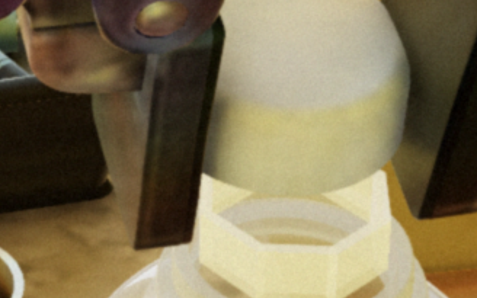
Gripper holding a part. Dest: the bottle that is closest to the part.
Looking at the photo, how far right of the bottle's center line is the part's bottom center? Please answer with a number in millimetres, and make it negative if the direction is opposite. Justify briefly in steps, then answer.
Bottom at [275, 108], bottle at [293, 193]
Gap along the axis ≈ 13.0 mm
Pushed straight on, it lands at [272, 199]
Its miss has a component of 20.7 px left
Scale that way ≈ 8.84 px/mm
Offset = 20.7 / 8.84 = 2.3 mm
=> -2.3
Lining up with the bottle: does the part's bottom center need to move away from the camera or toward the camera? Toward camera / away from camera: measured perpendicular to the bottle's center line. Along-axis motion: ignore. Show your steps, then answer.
Bottom at [275, 108], bottle at [293, 193]
Gap along the axis ≈ 13.0 mm
Pushed straight on, it lands at [272, 199]
Its miss has a component of 7.7 px toward the camera
Scale that way ≈ 5.37 px/mm
Offset = 7.7 / 5.37 = 1.4 mm
=> away
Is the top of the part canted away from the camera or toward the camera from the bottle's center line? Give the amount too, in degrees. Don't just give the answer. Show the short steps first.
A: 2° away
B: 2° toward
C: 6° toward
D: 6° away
If it were straight, the part would be seen about 54° from end-on
It's seen about 48° from end-on
Its top leans 54 - 48 = 6° toward the camera, so its bottom points away from the camera
=> C
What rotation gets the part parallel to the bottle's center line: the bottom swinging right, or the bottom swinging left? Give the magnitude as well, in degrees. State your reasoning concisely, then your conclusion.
Bottom at [275, 108]
10 mm back along its center line: [284, 41]
If it were straight, that would be at [278, 34]
The difference has a component of 6.3 px right
At about 9.34 px/mm, that's 6.3 / 9.34 = 0.7 mm
Its top leans asin(0.7 / 10) = 4° that way, so its bottom points left
=> right, 4°
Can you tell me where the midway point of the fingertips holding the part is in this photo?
[280, 160]
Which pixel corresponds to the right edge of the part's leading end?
[404, 122]
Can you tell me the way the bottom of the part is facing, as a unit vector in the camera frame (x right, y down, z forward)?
[0.04, 0.79, 0.61]
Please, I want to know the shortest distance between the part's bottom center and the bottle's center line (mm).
2.8 mm
